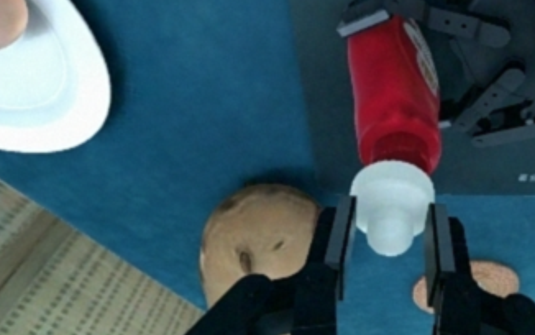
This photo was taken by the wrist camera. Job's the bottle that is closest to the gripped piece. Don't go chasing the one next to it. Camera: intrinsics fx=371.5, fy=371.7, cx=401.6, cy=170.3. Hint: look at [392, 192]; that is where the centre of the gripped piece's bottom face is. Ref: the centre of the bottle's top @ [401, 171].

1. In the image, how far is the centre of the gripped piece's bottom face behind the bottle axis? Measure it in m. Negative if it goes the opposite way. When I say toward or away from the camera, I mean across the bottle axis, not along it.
0.003
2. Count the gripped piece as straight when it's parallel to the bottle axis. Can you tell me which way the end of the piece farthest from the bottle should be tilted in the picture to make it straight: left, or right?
Right
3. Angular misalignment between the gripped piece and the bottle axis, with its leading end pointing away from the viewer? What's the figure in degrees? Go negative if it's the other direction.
4
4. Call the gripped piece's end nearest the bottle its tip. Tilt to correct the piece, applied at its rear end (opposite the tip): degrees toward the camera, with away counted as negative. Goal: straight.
-4°
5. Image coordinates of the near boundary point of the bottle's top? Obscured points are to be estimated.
[400, 146]
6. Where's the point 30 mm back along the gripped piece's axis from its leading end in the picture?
[389, 242]
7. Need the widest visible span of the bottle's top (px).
62 px
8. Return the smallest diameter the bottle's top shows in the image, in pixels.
45 px
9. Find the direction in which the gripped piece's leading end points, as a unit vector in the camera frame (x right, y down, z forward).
[0.02, -0.63, 0.78]
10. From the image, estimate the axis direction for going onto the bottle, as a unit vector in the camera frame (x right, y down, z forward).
[-0.04, -0.68, 0.73]
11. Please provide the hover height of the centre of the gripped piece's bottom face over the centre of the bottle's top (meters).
0.012 m
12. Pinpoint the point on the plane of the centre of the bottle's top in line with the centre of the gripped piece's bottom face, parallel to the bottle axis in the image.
[392, 175]
